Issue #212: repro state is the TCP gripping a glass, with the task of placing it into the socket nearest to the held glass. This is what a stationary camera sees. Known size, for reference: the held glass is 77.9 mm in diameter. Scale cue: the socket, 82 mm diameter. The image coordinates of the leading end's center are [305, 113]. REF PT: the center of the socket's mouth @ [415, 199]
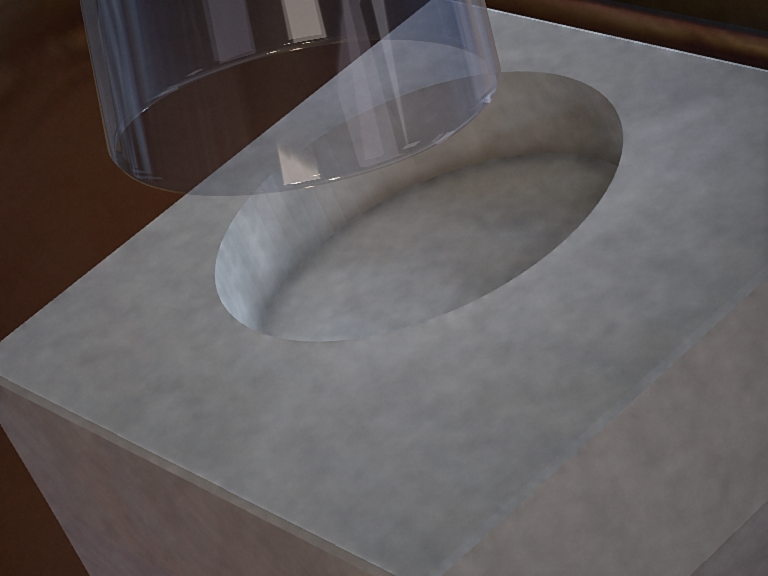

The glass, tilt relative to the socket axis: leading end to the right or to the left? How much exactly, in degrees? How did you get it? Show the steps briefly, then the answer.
Leading end at [305, 113]
20 mm back along its center line: [285, 17]
If it were straight, that would be at [265, 29]
The difference has a component of 23.1 px to the right
At about 5.22 px/mm, that's 23.1 / 5.22 = 4.4 mm
Its rear end leans asin(4.4 / 20) = 13° that way, so its leading end points to the left
So: left, 13 deg
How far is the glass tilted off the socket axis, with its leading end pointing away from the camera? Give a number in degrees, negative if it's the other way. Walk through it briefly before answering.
If it were straight, the glass would be seen about 63° from end-on
It's seen about 69° from end-on
Its rear end leans 69 - 63 = 6° further from the camera, so its leading end points nearer to the camera
So: -6
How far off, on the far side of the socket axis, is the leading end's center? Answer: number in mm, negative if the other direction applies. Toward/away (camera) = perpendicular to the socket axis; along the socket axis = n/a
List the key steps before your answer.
Leading end at [305, 113], socket at [415, 199]
Gap along the axis ≈ 11.2 mm
Pushed straight in, it lands at [327, 159]
Its miss has a component of 74.1 px further from the camera
Scale that way ≈ 2.51 px/mm
Offset = 74.1 / 2.51 = 29.5 mm
So: 29.5
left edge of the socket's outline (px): [217, 292]
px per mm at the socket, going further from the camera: 2.6
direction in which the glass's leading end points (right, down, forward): [0.18, 0.89, 0.42]
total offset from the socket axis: 31.8 mm
